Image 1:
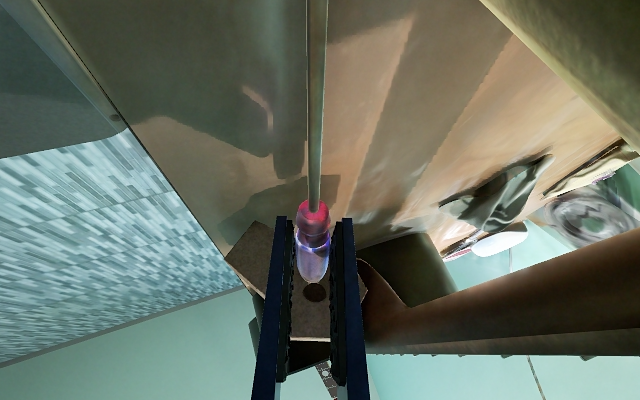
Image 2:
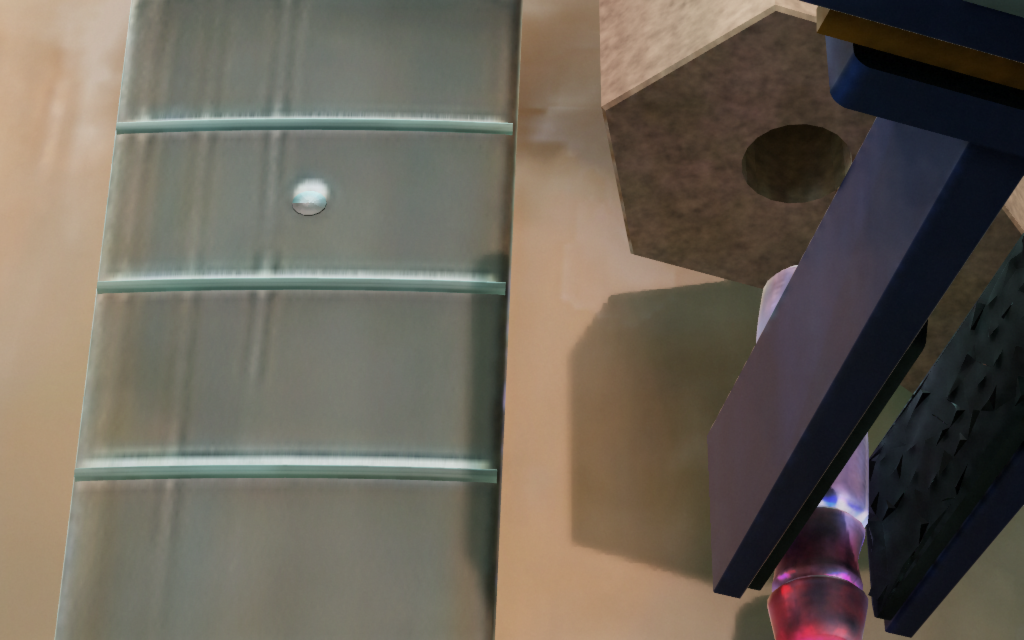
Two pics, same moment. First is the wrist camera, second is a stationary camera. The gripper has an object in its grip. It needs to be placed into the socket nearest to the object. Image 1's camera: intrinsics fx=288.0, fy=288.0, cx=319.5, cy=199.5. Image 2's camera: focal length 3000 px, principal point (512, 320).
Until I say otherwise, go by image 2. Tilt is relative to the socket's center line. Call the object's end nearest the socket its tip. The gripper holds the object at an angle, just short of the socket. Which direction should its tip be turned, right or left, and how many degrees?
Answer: Left, 2 degrees

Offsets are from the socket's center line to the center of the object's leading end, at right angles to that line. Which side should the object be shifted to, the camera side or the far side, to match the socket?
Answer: The camera side, 5.0 mm.

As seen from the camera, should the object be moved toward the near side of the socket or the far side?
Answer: near

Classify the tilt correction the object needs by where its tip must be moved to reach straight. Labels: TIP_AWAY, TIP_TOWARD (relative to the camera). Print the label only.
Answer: TIP_AWAY
